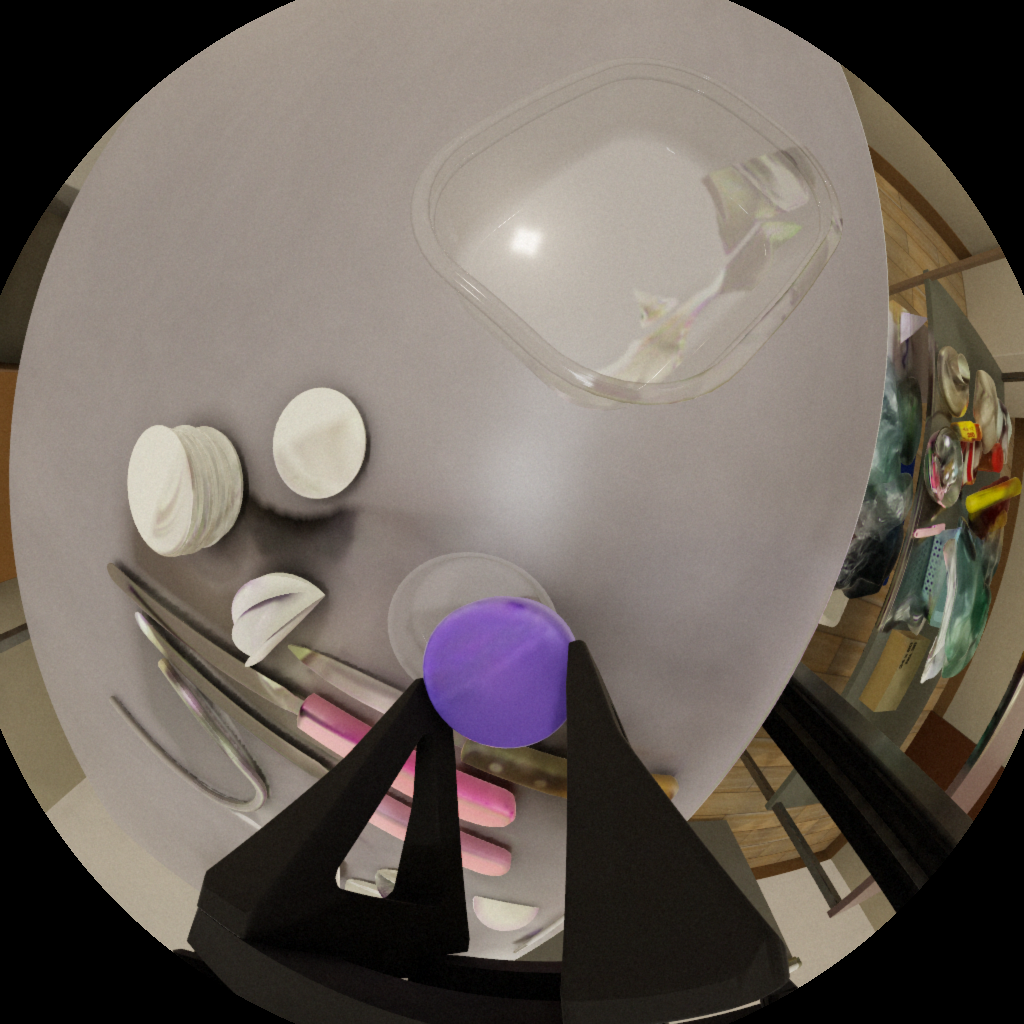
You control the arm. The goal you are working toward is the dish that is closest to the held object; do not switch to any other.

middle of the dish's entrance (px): (471, 636)
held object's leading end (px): (513, 659)
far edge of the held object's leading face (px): (499, 714)
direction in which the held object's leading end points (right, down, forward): [0.26, 0.08, 0.96]
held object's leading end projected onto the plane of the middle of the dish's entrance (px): (515, 629)
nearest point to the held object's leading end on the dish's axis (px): (462, 667)
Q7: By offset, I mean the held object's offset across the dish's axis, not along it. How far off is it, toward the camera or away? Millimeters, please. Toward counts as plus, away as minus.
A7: +5.8 mm
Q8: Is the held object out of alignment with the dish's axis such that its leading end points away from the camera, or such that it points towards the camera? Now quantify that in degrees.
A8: away, 11°
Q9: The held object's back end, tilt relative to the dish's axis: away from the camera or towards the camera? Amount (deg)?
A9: towards, 11°
